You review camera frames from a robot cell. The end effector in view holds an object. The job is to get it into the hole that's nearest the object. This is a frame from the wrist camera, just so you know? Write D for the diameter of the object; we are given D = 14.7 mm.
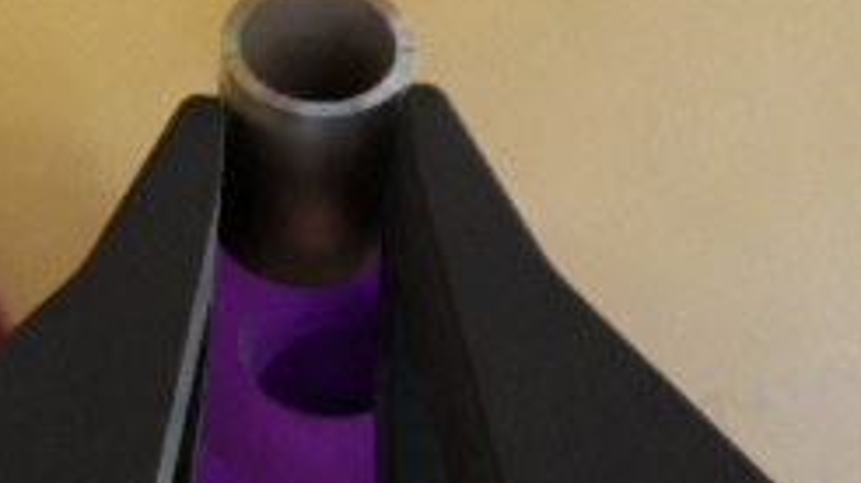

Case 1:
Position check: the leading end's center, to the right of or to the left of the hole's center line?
left

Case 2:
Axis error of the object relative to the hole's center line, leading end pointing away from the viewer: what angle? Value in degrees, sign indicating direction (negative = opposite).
0

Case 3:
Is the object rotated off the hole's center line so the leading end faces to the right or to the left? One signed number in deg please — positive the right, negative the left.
-9

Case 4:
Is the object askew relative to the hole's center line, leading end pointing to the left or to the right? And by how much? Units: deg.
9° left

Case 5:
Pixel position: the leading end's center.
(302, 216)

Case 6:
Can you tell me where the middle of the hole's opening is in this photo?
(340, 332)

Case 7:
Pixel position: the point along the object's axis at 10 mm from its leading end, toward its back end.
(309, 133)

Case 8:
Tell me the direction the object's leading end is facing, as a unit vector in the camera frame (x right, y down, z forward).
[-0.05, 0.64, 0.77]

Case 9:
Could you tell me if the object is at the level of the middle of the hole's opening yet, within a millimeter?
no

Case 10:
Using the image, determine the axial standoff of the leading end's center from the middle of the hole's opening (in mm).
16.5

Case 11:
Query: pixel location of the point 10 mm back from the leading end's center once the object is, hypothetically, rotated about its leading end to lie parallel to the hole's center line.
(290, 135)

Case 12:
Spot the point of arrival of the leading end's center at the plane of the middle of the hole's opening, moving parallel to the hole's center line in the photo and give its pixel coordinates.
(319, 335)

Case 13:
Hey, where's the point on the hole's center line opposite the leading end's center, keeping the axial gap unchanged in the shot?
(324, 213)
